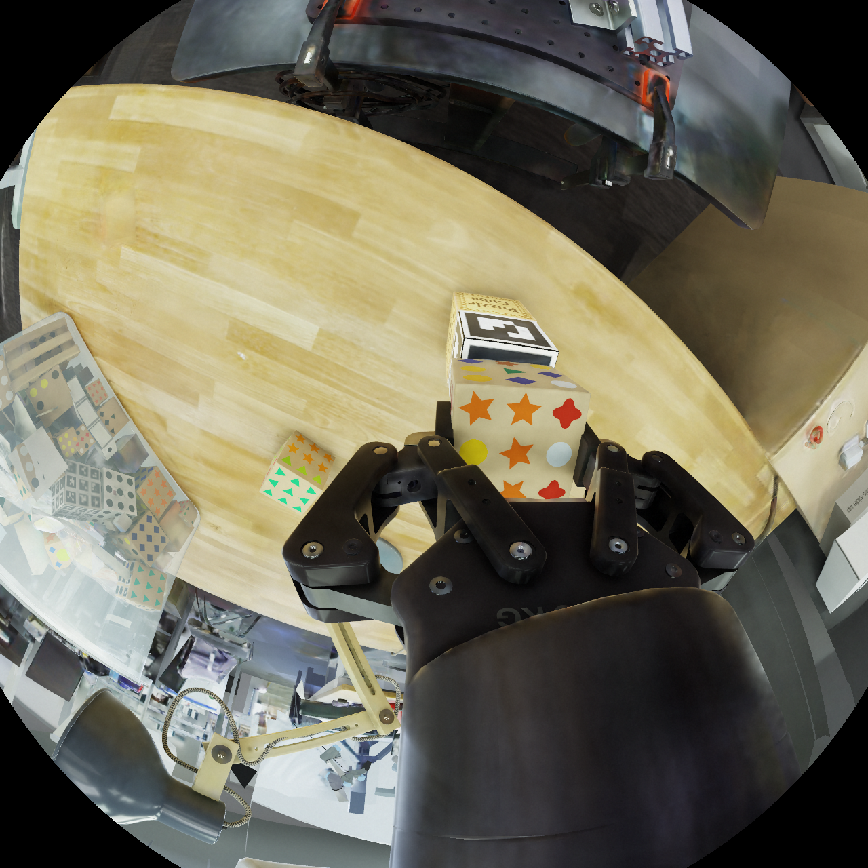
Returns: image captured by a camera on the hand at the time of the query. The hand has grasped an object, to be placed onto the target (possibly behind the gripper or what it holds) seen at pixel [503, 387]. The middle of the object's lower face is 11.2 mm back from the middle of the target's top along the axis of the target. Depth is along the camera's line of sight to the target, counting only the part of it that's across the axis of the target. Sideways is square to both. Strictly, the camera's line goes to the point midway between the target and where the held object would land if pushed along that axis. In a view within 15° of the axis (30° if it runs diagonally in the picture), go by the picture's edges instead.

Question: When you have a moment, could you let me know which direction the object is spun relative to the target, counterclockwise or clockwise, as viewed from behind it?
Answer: Counterclockwise
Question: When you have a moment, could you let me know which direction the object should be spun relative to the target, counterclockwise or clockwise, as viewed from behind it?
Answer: Clockwise
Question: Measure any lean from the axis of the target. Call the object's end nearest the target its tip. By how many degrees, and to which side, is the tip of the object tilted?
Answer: 3.6° to the left
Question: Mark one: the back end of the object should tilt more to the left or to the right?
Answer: left
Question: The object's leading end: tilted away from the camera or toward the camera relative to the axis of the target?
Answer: Away
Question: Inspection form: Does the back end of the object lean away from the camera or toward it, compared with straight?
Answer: The back end leans 13.6° toward the camera.
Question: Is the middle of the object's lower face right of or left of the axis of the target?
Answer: Left
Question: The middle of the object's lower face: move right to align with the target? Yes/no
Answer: Yes
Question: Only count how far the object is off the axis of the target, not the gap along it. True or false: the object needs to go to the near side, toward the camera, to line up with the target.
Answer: True
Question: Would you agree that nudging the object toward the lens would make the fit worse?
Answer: No
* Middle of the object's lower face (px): (498, 410)
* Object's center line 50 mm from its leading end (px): (514, 446)
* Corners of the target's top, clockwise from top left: (463, 337), (560, 351), (536, 430), (450, 422)
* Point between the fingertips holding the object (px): (505, 419)
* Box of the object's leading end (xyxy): [445, 357, 553, 457]
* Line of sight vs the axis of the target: 30.1°
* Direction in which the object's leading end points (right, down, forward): [0.03, -0.38, 0.93]
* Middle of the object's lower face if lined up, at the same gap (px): (506, 397)
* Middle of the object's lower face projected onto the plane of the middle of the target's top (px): (495, 400)
